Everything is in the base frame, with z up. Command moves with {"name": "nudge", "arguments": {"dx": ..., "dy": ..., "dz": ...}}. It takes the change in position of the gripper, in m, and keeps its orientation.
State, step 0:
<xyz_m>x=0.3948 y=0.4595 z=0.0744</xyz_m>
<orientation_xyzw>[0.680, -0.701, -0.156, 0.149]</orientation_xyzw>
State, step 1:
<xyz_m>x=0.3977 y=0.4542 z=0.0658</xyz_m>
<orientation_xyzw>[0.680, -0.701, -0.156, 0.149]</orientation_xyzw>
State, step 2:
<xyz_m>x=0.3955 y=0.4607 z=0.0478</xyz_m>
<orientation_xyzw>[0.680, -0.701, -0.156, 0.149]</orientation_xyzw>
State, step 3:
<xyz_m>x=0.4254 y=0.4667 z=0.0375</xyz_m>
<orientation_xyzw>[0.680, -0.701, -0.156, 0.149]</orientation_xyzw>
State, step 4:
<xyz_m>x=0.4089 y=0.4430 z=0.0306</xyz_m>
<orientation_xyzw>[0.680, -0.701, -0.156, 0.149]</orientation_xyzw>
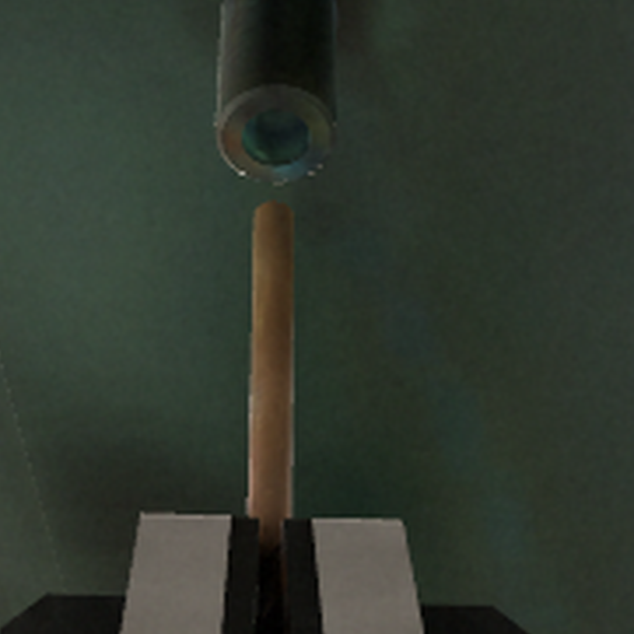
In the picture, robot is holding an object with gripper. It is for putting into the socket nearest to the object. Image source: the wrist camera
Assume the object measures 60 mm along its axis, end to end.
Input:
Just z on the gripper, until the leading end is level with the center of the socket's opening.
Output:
{"name": "nudge", "arguments": {"dx": 0.0000, "dy": 0.0000, "dz": -0.0098}}
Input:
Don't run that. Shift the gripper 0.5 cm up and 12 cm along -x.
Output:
{"name": "nudge", "arguments": {"dx": -0.1200, "dy": 0.0000, "dz": 0.0050}}
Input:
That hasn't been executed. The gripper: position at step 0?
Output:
x=0.3948 y=0.4595 z=0.0744
